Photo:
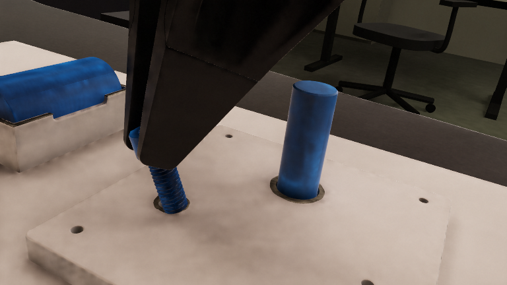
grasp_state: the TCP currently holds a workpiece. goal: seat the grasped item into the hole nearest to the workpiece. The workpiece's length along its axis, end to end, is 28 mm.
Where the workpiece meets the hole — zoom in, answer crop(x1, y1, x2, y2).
crop(140, 150, 260, 270)
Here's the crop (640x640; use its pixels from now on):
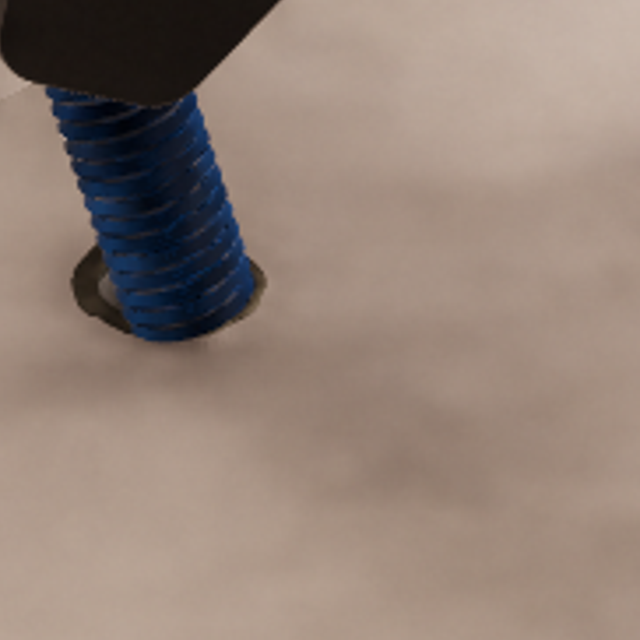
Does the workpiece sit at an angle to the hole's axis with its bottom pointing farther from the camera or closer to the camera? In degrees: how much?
4° closer
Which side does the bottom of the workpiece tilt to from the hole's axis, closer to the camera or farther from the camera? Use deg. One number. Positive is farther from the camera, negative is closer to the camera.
-4
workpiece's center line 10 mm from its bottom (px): [143, 163]
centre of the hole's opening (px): [169, 281]
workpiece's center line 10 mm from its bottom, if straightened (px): [197, 162]
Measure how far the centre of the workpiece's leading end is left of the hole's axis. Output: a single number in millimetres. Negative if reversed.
-1.5
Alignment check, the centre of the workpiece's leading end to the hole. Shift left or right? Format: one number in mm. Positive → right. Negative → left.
-1.5
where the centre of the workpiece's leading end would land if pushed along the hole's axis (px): [189, 358]
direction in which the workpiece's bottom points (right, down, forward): [0.21, 0.89, 0.40]
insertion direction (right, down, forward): [-0.11, 0.90, 0.42]
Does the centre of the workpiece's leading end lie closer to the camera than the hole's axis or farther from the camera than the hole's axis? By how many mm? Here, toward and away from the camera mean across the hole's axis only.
8.5 mm closer
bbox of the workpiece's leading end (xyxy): [125, 266, 256, 343]
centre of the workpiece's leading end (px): [191, 303]
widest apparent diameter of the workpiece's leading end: 137 px
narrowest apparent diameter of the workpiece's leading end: 64 px
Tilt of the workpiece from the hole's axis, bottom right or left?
right
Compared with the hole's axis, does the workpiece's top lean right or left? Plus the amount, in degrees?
18° left
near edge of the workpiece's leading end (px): [189, 339]
